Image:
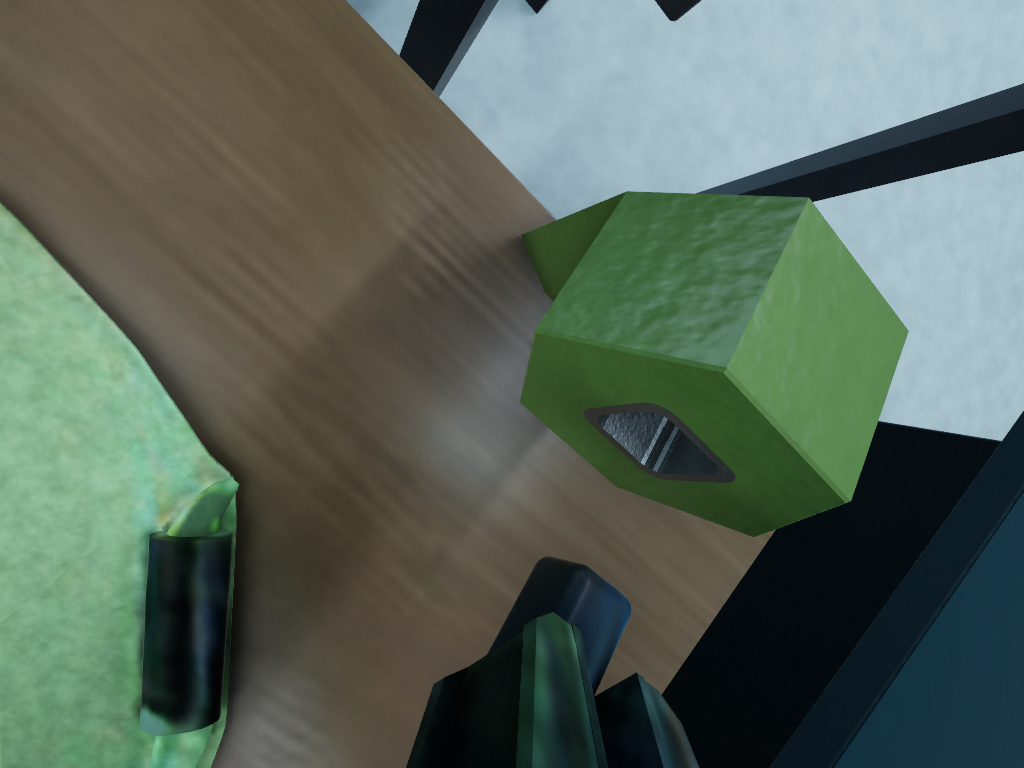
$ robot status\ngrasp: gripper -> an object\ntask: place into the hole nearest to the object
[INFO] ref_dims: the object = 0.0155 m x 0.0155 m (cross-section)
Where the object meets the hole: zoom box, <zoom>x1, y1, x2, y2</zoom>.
<zoom>440, 330, 800, 690</zoom>
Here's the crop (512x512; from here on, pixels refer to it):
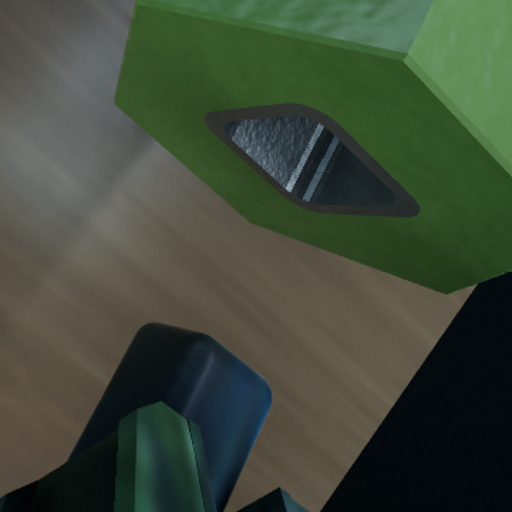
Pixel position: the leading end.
[211, 349]
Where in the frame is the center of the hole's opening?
[306, 163]
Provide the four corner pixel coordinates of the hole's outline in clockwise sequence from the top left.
[213, 123], [312, 113], [408, 207], [301, 203]
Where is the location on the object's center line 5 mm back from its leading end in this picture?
[193, 384]
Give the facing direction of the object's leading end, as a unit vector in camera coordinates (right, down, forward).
[0.50, -0.77, 0.40]
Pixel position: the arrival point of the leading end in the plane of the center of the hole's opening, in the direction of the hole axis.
[296, 181]
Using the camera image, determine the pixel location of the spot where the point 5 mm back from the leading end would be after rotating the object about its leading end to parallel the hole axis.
[193, 384]
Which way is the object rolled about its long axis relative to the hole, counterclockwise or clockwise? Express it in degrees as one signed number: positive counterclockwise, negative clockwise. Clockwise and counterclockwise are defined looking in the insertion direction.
-1
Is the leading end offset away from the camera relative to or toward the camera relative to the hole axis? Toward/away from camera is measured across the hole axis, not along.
away
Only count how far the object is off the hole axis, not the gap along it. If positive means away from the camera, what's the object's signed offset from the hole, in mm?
+7.2 mm
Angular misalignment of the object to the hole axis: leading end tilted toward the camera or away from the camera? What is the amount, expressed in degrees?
away, 1°
